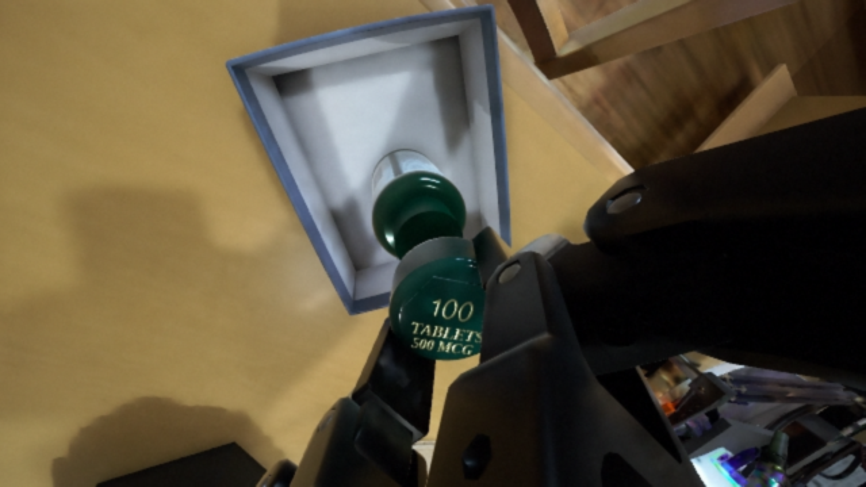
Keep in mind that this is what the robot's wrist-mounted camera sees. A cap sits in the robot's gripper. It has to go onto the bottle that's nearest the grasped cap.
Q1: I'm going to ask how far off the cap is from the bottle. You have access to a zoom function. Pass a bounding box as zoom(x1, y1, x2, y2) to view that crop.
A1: zoom(350, 160, 550, 360)
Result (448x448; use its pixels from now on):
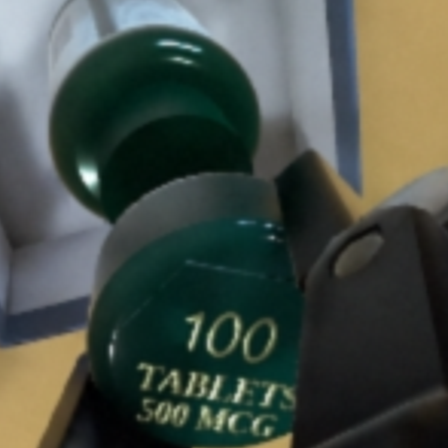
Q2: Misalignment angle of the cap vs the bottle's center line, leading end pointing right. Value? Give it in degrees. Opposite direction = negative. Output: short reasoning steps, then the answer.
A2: Leading end at (215, 280)
10 mm back along its center line: (224, 317)
If it were straight, that would be at (231, 320)
The difference has a component of 6.1 px left
At about 6.69 px/mm, that's 6.1 / 6.69 = 0.9 mm
Its rear end leans asin(0.9 / 10) = 5° that way, so its leading end points right
Answer: +5
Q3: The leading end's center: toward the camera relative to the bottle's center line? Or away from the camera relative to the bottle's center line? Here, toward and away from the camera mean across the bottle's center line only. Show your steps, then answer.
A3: Leading end at (215, 280), bottle at (178, 187)
Gap along the axis ≈ 26.2 mm
Pushed straight on, it lands at (184, 204)
Its miss has a component of 17.4 px away from the camera
Scale that way ≈ 4.28 px/mm
Offset = 17.4 / 4.28 = 4.1 mm
Answer: Away
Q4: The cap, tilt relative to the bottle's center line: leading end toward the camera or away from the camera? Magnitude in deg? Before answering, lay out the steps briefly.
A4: If it were straight, the cap would be seen about 39° from end-on
It's seen about 34° from end-on
Its rear end leans 39 - 34 = 5° toward the camera, so its leading end points away from the camera
Answer: Away, 5°
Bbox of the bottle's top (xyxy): [100, 114, 253, 252]
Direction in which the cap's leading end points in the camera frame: [-0.08, -0.41, 0.91]
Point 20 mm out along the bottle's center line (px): (200, 241)
